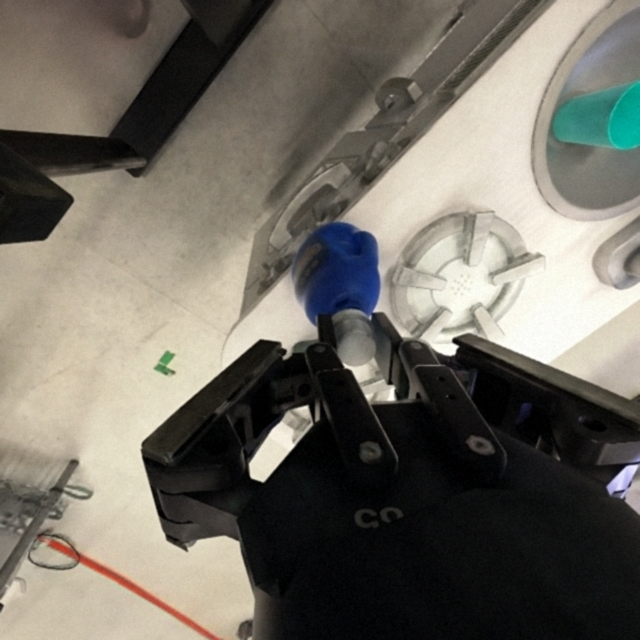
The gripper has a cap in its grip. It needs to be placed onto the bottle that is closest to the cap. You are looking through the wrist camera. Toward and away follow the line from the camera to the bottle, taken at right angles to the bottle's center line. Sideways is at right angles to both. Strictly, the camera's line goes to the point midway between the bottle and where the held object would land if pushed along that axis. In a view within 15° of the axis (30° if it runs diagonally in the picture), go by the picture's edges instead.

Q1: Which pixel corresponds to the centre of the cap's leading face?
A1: [349, 329]
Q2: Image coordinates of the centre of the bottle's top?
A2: [349, 318]
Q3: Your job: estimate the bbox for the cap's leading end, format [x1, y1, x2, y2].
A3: [326, 308, 371, 349]
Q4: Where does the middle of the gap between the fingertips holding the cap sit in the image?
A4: [350, 329]
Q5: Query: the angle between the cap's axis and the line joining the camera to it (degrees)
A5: 27°
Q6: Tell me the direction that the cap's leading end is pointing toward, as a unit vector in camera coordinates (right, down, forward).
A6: [-0.08, -0.40, 0.91]
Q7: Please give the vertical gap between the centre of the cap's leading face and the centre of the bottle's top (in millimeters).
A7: 17.0 mm
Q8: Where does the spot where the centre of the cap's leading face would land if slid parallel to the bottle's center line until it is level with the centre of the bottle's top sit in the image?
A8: [343, 314]
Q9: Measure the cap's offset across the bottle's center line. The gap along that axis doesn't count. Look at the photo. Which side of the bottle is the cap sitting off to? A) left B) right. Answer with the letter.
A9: A
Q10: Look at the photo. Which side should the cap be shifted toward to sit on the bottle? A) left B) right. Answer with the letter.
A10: B
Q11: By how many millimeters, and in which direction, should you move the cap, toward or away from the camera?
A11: 3.8 mm away from the camera
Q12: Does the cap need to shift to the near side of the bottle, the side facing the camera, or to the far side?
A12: far
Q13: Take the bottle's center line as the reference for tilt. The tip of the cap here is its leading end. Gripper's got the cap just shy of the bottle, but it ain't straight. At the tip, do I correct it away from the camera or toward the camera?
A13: Toward
